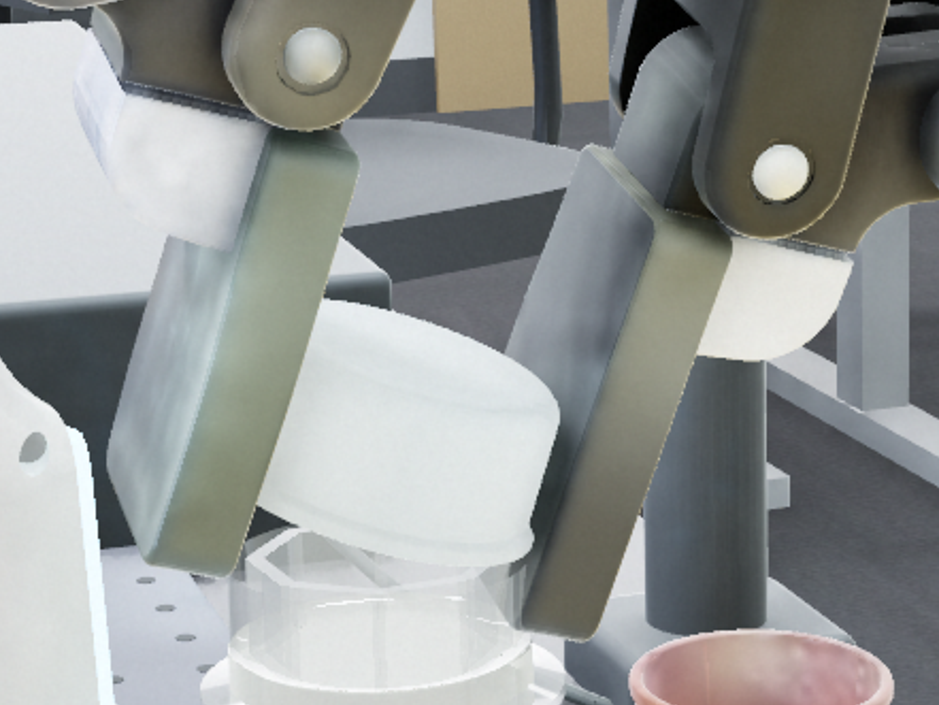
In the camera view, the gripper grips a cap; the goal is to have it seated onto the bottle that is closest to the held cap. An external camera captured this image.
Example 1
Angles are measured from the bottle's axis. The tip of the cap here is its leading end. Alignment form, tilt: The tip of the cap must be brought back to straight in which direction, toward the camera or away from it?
The tip must be brought back 3° toward the camera.
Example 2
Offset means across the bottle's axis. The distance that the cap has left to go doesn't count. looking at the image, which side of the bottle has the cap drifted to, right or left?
left
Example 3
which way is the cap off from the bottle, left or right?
left
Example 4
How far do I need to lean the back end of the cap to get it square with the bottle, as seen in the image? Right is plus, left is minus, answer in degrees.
-19°
